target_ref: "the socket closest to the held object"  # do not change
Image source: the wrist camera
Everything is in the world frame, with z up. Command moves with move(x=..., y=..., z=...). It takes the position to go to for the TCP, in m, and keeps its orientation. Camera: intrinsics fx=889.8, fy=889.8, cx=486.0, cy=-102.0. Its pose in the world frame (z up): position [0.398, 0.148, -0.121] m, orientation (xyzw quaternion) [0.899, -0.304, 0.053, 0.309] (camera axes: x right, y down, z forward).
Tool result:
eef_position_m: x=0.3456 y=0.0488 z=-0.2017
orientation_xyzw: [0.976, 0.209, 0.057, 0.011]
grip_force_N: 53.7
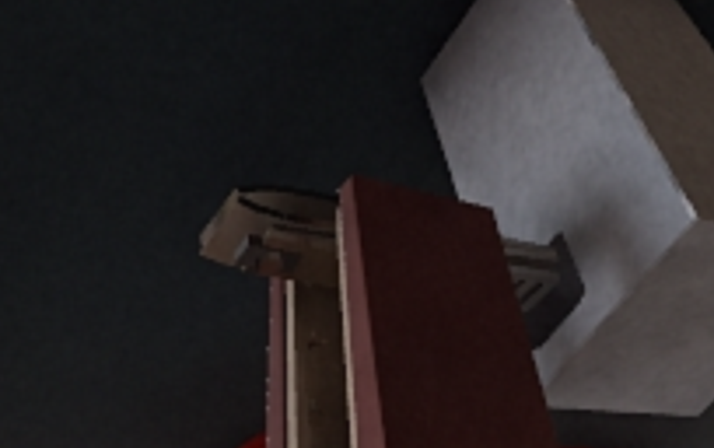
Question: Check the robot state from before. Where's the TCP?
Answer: x=0.3456 y=0.0488 z=-0.2017

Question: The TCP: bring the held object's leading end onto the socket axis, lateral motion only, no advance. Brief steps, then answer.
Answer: Now at x=0.3456 y=0.0488 z=-0.2017
Move by x=-0.0021 y=-0.0009 z=0.0001
x: 0.3456 - 0.0021 = 0.3435
y: 0.0488 - 0.0009 = 0.0479
z: -0.2017 + 0.0001 = -0.2016
So: move(x=0.3435, y=0.0479, z=-0.2016)
